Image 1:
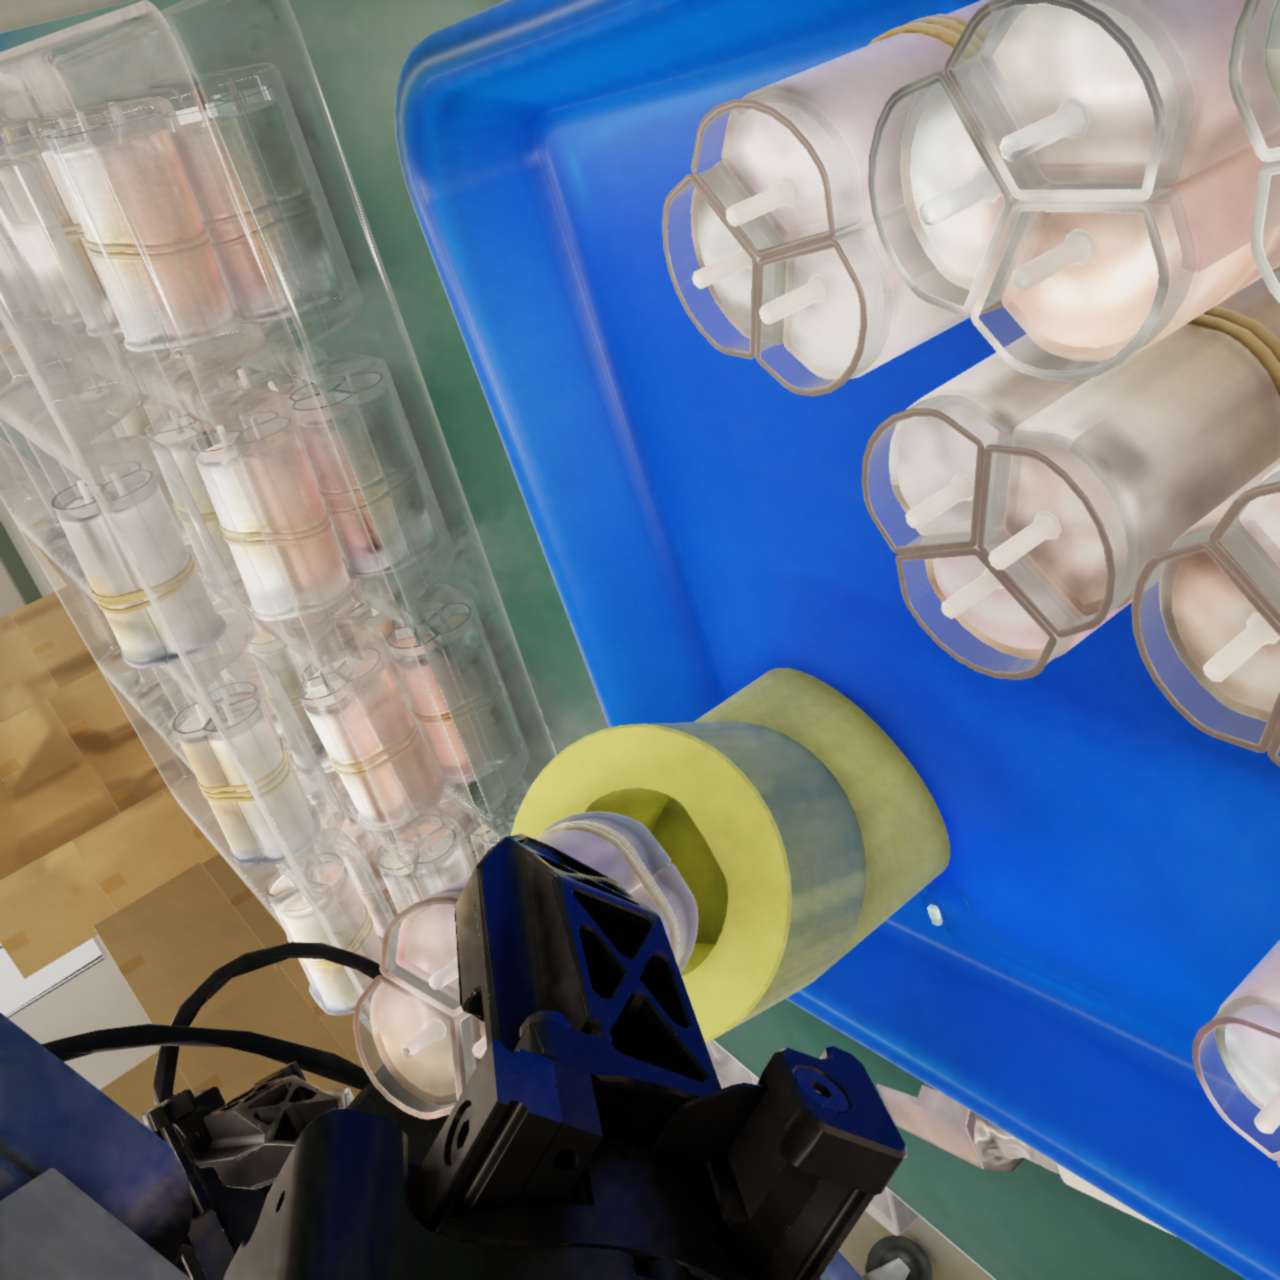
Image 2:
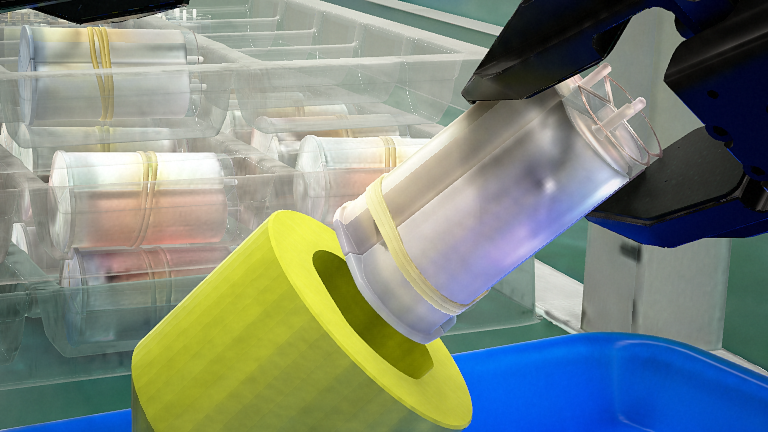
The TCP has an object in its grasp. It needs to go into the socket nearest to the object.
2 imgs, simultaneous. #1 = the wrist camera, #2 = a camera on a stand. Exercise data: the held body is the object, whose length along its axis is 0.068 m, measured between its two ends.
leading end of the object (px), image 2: (393, 274)
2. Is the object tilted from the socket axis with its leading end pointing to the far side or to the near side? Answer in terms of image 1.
far side
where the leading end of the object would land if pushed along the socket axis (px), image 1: (628, 902)
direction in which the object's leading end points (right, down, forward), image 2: [-0.71, 0.57, 0.40]
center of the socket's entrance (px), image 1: (638, 886)
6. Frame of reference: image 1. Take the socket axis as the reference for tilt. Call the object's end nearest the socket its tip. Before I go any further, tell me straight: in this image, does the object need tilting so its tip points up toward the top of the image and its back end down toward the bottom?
No
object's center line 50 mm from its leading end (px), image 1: (494, 988)
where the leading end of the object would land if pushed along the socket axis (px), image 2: (361, 303)
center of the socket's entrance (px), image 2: (374, 315)
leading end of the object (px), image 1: (603, 909)
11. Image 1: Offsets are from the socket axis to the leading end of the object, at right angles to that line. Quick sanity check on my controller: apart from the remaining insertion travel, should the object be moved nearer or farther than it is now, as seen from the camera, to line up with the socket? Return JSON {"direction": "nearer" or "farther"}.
{"direction": "nearer"}
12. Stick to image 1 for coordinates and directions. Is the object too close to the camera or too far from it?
Too far
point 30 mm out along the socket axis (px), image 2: (469, 227)
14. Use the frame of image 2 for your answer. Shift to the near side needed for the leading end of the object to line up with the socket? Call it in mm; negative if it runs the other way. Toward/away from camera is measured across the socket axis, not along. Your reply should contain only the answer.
-1.1
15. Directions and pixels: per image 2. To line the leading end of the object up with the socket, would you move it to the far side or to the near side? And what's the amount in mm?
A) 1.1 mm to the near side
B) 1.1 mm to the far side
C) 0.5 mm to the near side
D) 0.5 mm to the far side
B
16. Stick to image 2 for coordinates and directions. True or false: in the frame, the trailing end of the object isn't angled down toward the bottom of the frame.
False
